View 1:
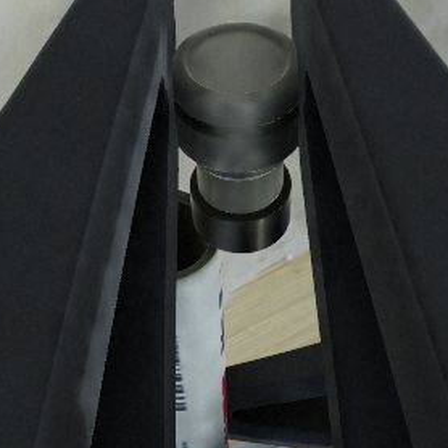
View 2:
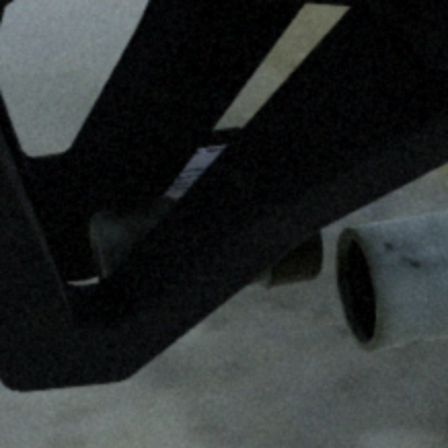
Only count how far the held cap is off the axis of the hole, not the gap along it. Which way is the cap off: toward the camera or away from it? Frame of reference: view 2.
Away from the camera, 6.0 mm.
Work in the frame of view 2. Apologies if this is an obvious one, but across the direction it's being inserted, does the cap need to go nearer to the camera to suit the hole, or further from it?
nearer
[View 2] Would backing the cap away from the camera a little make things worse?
Yes
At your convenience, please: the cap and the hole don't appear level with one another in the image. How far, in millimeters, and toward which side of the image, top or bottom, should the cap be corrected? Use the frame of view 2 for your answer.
Toward the bottom, 7.7 mm
